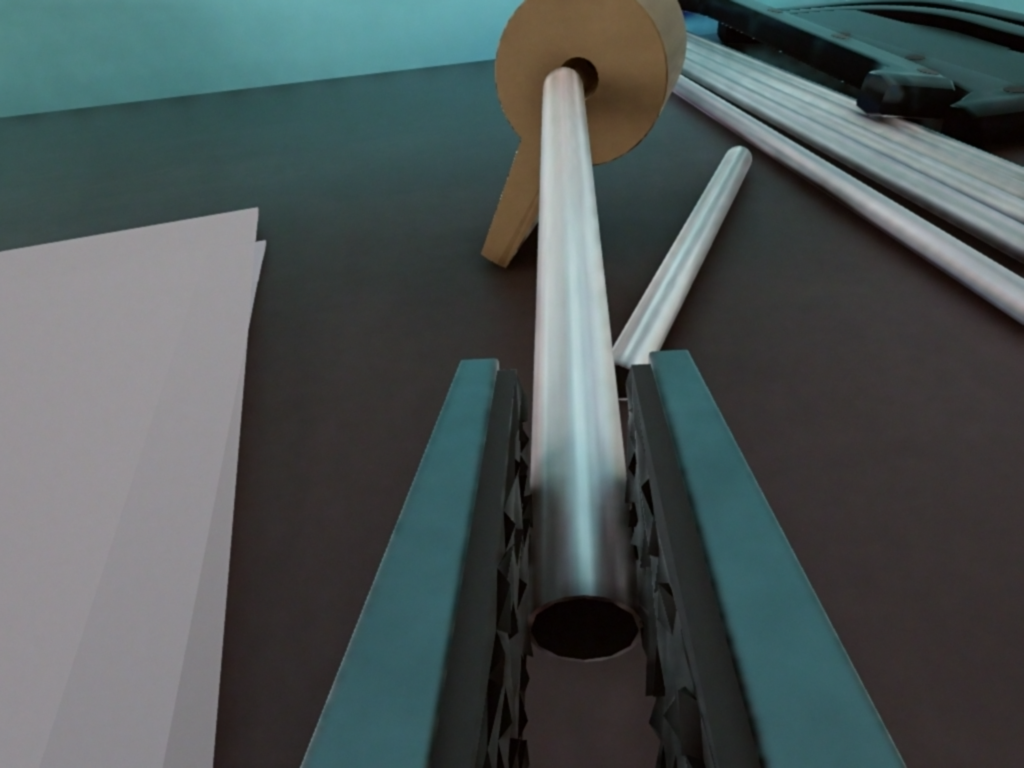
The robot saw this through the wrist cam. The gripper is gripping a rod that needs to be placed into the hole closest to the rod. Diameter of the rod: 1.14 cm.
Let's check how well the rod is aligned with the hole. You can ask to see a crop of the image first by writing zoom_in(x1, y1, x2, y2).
zoom_in(460, 10, 630, 180)
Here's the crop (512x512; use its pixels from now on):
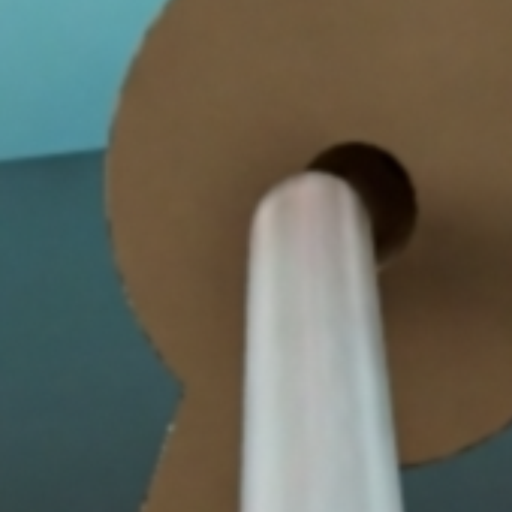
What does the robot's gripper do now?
Tilt the rod's tail end 15 degrees left, pivoting on its leading end. Move the rod 2.6 mm right and 0.9 mm up in the image. Then push it straight in.
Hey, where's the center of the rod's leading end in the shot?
(310, 235)
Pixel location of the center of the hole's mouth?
(355, 209)
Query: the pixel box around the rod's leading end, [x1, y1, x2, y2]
[250, 171, 370, 296]
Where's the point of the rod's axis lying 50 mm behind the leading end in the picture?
(318, 430)
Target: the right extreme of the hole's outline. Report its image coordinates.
(417, 214)
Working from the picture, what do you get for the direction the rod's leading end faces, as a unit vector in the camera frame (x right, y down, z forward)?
[0.04, -0.63, 0.78]
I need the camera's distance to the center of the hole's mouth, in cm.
22.9 cm
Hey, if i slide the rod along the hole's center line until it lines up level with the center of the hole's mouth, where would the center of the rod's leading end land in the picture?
(328, 216)
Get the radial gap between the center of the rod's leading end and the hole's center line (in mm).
2.8 mm
